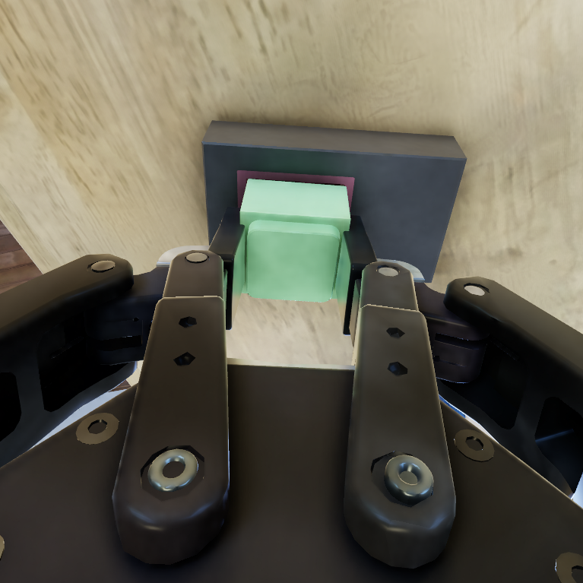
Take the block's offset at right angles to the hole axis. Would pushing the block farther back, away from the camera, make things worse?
No
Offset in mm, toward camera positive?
2 mm
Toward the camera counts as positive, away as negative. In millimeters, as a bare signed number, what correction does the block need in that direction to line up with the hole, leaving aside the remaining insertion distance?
-2
